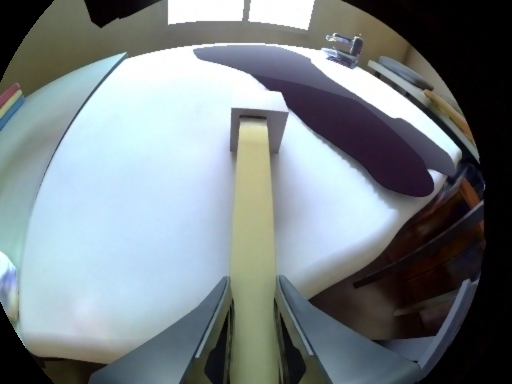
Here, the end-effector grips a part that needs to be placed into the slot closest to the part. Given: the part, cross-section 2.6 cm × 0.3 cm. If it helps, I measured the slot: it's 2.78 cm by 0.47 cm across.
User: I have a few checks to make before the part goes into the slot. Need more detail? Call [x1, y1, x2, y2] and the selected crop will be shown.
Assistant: [200, 90, 300, 190]
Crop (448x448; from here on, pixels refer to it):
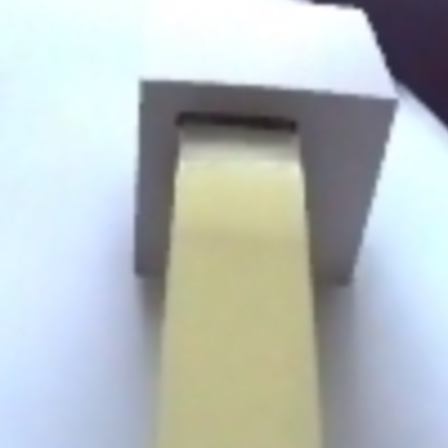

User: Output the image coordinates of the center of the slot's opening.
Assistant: (237, 123)

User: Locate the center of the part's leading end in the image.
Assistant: (240, 132)

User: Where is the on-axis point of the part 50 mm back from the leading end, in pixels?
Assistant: (239, 285)

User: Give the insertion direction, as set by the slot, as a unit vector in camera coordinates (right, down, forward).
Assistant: [-0.06, -0.80, 0.59]

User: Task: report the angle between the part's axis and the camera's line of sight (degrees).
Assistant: 33.3°

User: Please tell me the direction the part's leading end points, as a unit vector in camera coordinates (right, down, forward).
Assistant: [0.00, -0.82, 0.58]

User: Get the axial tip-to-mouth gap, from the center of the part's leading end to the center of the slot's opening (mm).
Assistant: 4.3 mm

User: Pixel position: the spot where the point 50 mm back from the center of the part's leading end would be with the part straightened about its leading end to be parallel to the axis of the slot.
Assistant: (254, 280)

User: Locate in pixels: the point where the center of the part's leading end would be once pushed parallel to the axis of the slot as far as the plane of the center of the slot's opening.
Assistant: (239, 122)

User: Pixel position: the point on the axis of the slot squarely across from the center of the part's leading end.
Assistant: (237, 133)

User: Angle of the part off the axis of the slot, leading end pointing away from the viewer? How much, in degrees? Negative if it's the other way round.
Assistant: -1.1

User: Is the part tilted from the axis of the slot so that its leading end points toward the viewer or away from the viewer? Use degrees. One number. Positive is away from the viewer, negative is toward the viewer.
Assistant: -1.1

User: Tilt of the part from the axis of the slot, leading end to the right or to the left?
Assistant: Right

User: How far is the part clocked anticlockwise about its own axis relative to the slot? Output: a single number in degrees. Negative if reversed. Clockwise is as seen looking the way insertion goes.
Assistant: 0.3
